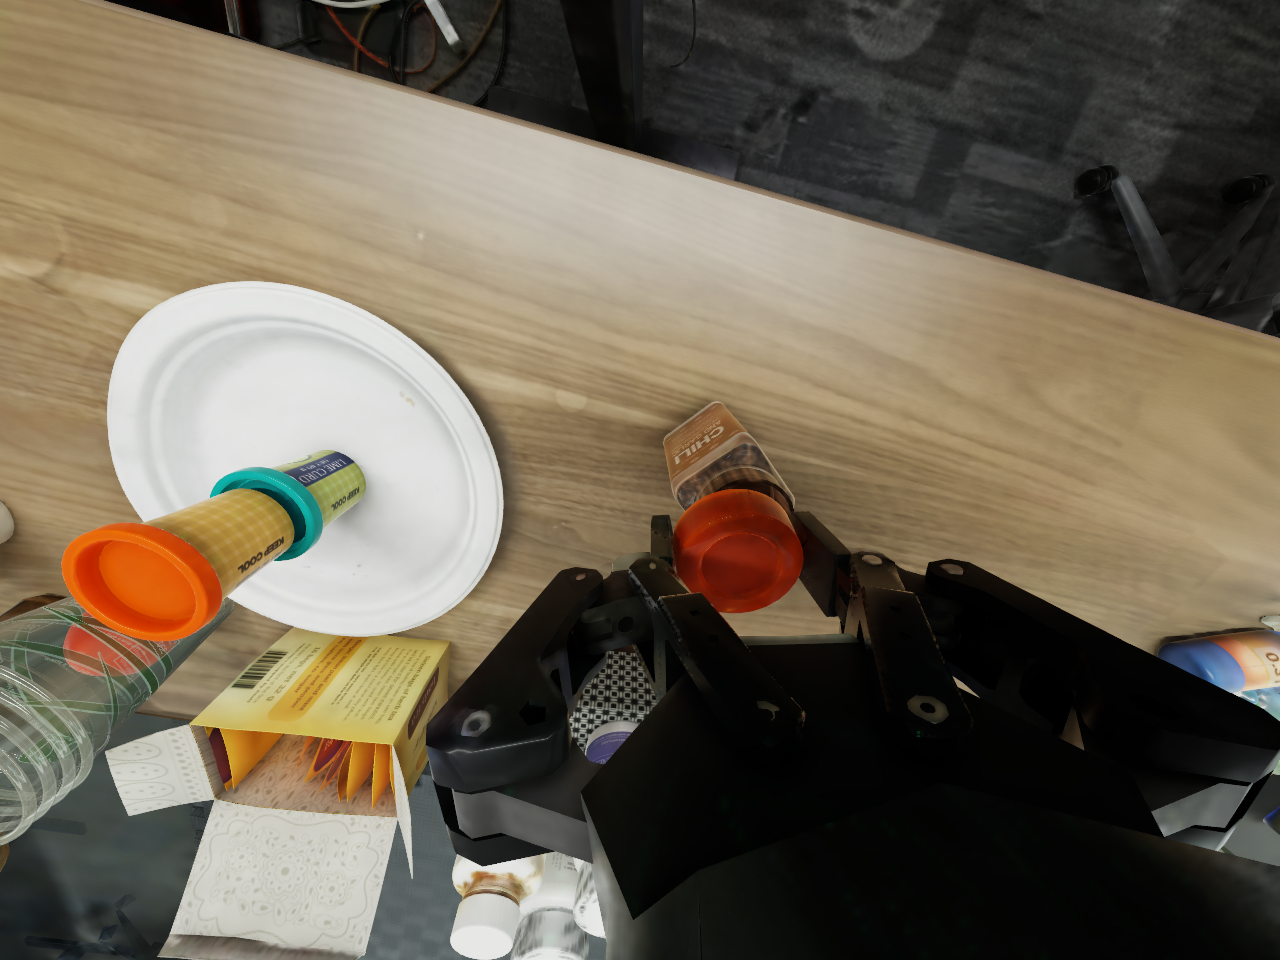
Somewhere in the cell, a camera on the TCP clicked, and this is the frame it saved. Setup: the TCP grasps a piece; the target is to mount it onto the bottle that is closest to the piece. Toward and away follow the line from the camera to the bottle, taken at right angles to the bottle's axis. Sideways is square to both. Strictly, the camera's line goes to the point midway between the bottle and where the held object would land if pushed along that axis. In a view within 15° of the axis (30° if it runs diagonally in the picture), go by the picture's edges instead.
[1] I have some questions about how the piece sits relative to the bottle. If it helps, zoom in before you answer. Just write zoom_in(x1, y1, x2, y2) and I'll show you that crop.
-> zoom_in(570, 390, 830, 650)
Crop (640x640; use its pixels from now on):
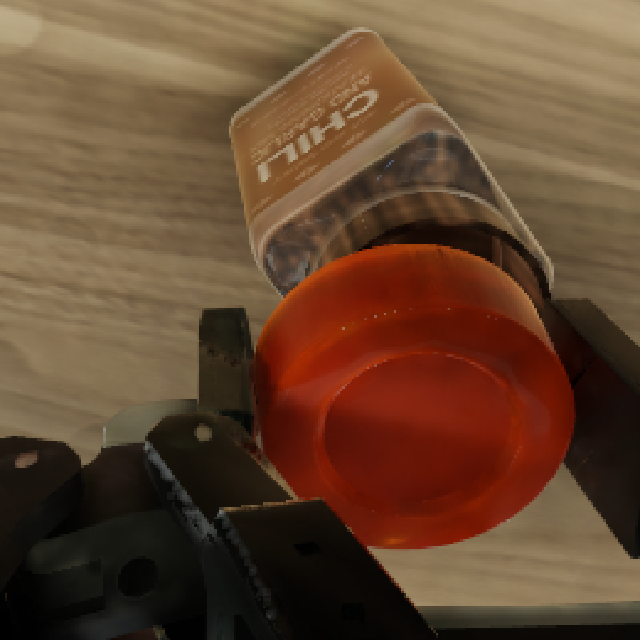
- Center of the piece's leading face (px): (397, 369)
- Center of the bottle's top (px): (435, 325)
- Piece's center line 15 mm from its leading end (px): (416, 432)
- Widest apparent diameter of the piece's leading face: 294 px
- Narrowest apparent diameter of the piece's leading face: 235 px
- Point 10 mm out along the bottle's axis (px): (451, 356)
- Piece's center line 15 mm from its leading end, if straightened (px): (419, 422)
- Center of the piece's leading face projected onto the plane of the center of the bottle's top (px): (386, 343)
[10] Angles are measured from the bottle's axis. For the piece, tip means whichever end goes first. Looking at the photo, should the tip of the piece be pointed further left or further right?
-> It should be pointed further left.
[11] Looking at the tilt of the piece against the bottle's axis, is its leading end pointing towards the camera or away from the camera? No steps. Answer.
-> Towards
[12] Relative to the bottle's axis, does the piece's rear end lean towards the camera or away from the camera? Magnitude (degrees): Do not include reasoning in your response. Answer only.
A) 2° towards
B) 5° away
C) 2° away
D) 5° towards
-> B
